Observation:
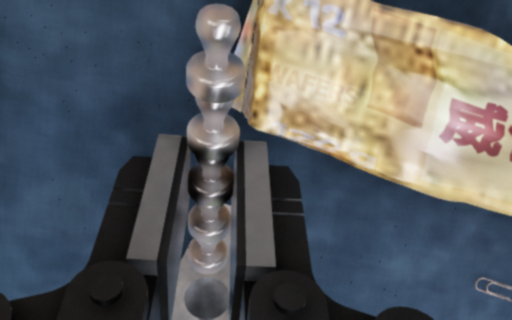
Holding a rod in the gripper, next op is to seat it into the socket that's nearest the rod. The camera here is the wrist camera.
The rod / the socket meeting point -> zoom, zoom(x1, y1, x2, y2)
zoom(100, 90, 330, 320)
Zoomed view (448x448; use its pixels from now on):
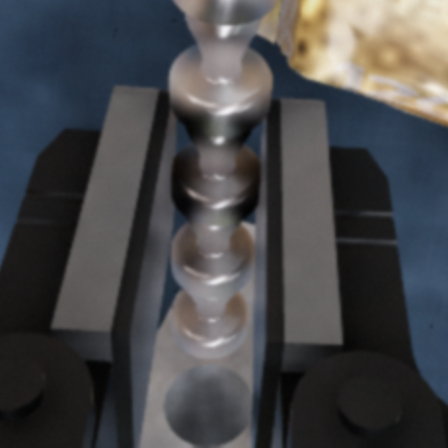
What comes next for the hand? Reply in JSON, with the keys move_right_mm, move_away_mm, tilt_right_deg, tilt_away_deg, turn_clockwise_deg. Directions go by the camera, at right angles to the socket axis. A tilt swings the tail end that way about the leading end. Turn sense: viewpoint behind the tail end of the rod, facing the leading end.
{"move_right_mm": 0.2, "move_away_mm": -1.6, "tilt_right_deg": -1, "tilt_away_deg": 0, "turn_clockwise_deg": 0}
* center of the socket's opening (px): (209, 404)
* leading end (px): (209, 327)
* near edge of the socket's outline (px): (208, 447)
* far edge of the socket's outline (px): (209, 364)
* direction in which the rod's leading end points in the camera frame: [-0.10, 0.67, 0.74]
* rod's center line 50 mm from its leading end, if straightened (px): (215, 82)
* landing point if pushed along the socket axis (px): (208, 395)
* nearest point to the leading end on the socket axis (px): (210, 337)
